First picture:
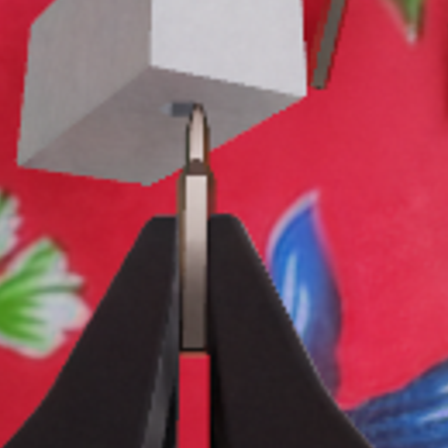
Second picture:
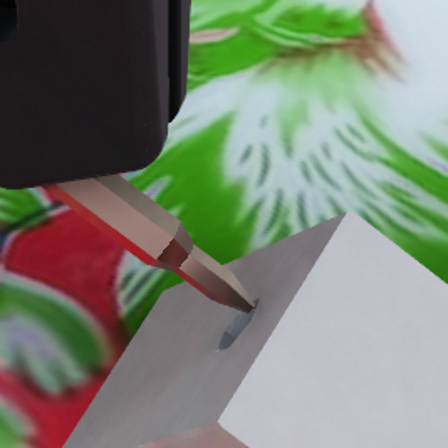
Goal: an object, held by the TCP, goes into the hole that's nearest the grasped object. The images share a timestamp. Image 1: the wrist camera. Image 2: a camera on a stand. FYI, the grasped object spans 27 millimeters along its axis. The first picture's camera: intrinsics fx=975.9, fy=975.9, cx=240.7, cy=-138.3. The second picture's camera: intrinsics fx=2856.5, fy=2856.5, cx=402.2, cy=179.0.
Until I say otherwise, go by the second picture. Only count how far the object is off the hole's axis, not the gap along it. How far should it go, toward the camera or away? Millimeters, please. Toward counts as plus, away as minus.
-4.1 mm
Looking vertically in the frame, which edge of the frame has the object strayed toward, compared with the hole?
The top edge
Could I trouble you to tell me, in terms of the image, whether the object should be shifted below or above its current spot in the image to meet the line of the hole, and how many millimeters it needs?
Below, 1.7 mm
